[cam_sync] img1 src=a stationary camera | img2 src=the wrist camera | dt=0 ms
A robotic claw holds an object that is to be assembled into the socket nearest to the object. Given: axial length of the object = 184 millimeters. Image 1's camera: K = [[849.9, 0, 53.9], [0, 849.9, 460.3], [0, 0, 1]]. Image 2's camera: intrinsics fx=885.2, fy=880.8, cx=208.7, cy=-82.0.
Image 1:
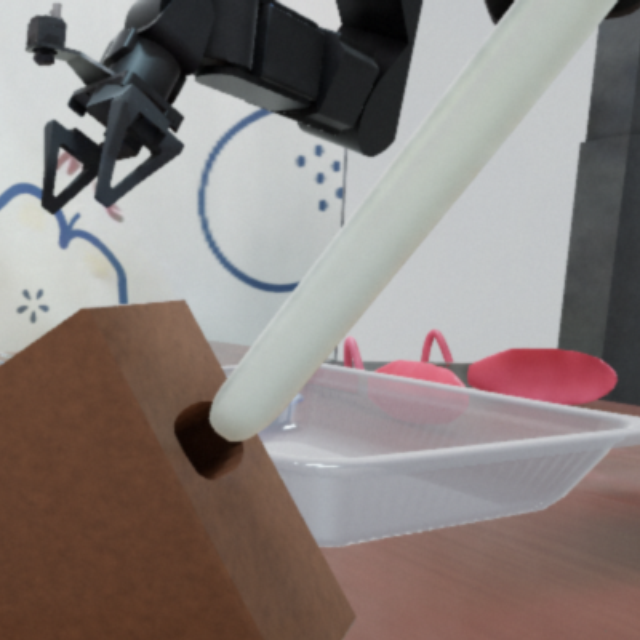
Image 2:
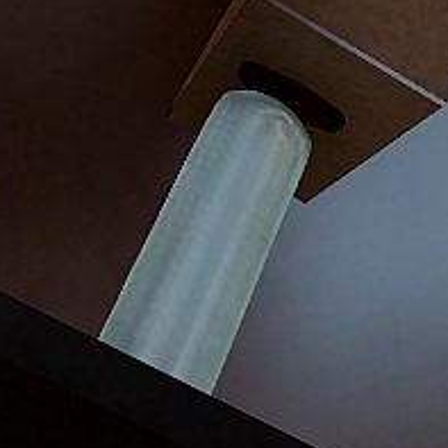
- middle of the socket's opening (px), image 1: [211, 439]
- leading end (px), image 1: [225, 433]
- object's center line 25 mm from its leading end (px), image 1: [340, 285]
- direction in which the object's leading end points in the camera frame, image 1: [-0.47, 0.72, 0.51]
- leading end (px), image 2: [273, 106]
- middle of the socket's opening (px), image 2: [290, 97]
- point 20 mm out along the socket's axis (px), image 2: [241, 197]
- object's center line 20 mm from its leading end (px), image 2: [236, 184]
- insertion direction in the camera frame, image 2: [0.44, -0.68, 0.58]
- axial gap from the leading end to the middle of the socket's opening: 3 mm
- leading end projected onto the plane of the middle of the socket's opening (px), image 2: [280, 92]
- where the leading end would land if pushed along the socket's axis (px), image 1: [207, 442]
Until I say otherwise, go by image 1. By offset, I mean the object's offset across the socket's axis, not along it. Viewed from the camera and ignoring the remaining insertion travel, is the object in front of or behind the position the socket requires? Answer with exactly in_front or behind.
in_front
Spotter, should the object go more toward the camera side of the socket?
No
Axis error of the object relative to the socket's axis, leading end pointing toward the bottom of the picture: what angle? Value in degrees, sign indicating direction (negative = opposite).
+23
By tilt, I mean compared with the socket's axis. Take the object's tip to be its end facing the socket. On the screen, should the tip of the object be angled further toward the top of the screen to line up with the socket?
Yes
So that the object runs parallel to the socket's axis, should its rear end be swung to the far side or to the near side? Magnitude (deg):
far side, 2°
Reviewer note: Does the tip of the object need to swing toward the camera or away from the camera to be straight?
The tip needs to swing 2° toward the camera.
